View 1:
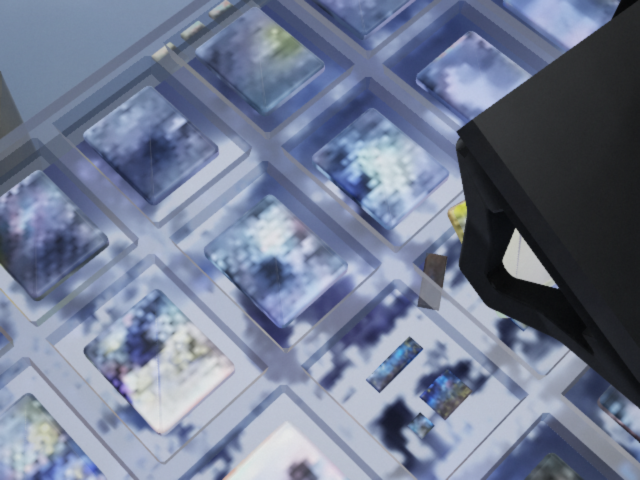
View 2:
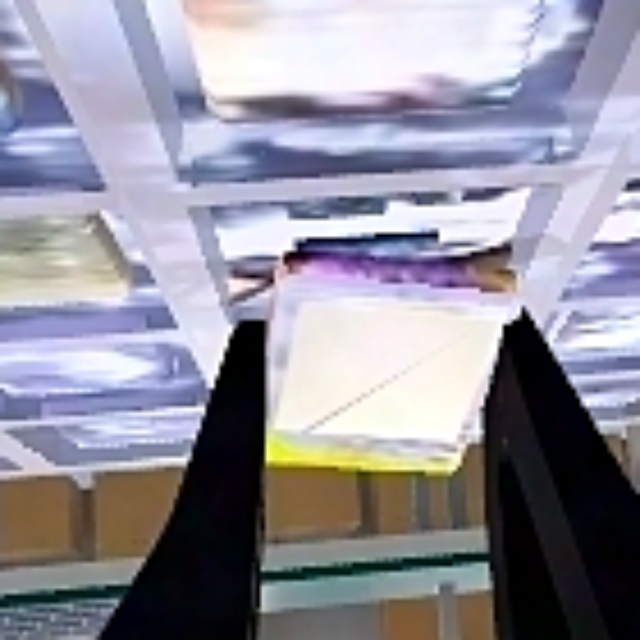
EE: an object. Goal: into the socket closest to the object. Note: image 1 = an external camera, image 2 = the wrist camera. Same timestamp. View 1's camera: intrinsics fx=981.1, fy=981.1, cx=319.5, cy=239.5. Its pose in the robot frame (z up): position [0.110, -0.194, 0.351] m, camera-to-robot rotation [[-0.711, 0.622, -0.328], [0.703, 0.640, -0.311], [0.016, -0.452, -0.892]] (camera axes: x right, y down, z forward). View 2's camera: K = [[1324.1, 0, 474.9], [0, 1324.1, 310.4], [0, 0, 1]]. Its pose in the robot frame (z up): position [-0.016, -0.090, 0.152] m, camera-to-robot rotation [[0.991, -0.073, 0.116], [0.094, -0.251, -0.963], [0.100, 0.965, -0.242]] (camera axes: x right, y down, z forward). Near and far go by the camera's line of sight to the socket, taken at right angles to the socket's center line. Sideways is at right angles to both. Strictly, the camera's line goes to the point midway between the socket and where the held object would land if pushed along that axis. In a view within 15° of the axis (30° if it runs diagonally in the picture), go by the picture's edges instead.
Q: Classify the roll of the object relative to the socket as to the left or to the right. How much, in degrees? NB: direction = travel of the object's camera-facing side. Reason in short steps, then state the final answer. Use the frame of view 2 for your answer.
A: Across its leading end, its midline runs from (261, 343) to (485, 360)
Matched to the socket, that would run from (260, 358) to (488, 345)
So it's rolled about 12° to the right
Final answer: right, 12°
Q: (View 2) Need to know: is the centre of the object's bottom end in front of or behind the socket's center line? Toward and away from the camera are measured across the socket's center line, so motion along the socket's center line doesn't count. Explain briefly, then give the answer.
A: View 2: leading end at (375, 352), socket at (375, 263)
View 1: leading end at (508, 243), socket at (520, 275)
Let g be the gap along the axis, d the offset away from view 2's camera, and s the offset to the right in view 2
s ≈ -0.8 mm
In view 2 it looks 10.2 mm out along the axis: 0.96 g + 0.28 d = 10.2
In view 1 it looks -6.3 mm across the axis (right is positive): -0.96 d - 0.26 s = -6.3
Solving: g = 8.6 mm, d = 6.8 mm
Final answer: behind
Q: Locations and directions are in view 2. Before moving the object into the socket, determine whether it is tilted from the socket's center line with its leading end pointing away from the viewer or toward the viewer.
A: away
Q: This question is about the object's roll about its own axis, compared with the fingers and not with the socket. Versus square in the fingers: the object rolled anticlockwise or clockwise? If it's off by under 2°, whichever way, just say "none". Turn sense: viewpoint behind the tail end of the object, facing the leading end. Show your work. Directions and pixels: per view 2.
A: Across its leading end, its midline runs from (261, 343) to (485, 360)
Square in the fingers, that would run from (260, 352) to (487, 352)
So it's rolled about 7° clockwise
Final answer: clockwise
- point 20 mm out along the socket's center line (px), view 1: (536, 242)
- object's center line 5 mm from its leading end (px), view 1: (518, 241)
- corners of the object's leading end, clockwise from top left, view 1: (443, 211), (518, 168), (570, 275), (498, 321)
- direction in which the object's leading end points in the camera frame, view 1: [-0.36, 0.11, 0.93]
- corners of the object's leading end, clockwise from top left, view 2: (280, 242), (521, 265), (453, 443), (244, 430)
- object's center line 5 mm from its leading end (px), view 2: (378, 385)
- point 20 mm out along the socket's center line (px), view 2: (390, 440)
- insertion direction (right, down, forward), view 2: [-0.10, -0.97, 0.24]
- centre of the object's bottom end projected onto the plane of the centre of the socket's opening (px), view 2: (369, 280)
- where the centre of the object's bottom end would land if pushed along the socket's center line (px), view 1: (502, 257)
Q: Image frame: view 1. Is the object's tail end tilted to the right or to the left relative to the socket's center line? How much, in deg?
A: right, 27°
